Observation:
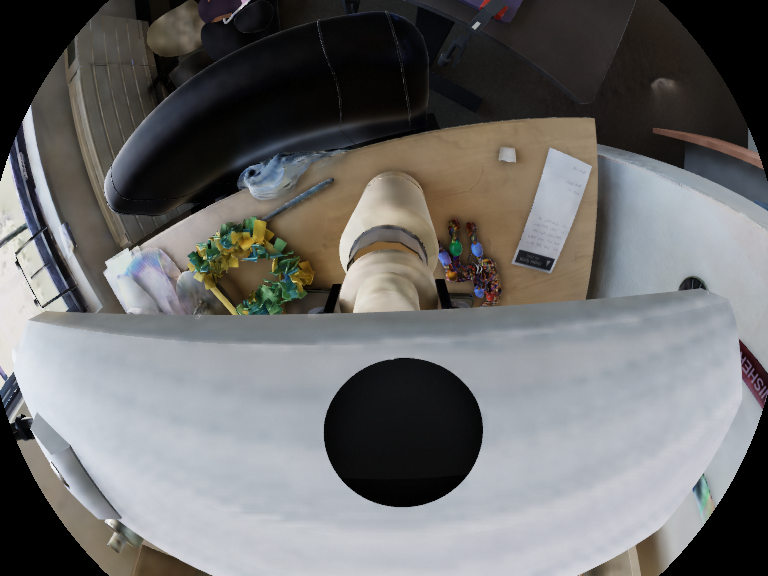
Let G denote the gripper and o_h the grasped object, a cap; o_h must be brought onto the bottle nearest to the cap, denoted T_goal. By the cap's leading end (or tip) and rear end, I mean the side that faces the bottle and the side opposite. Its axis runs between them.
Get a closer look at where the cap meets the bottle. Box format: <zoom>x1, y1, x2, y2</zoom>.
<zoom>290, 200, 450, 360</zoom>
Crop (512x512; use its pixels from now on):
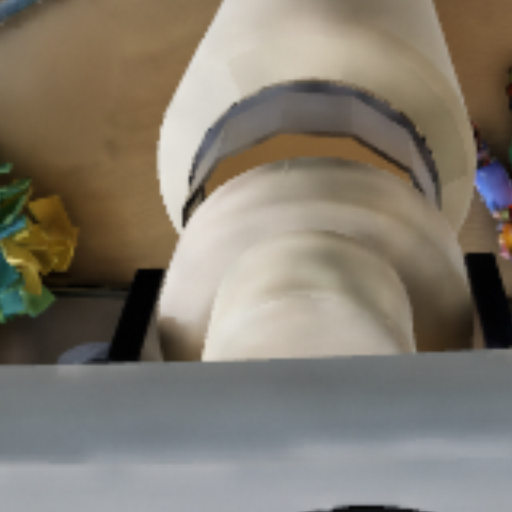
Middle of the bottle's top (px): (309, 248)
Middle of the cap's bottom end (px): (318, 289)
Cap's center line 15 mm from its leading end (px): (316, 325)
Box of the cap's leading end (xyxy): [173, 154, 465, 401]
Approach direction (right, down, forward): [0.05, -0.55, 0.84]
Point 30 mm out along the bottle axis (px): (303, 321)
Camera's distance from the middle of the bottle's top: 21.1 cm
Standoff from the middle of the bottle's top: 6.6 mm
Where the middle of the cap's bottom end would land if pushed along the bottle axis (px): (319, 274)
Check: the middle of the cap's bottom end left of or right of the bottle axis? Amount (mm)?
2.9 mm right
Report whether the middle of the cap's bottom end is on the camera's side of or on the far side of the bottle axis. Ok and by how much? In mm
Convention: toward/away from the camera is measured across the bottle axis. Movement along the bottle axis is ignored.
7.0 mm to the far side
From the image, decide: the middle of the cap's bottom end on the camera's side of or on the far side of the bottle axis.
Far side
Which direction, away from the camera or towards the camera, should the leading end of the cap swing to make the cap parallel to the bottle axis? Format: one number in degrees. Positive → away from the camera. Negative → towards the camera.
-1
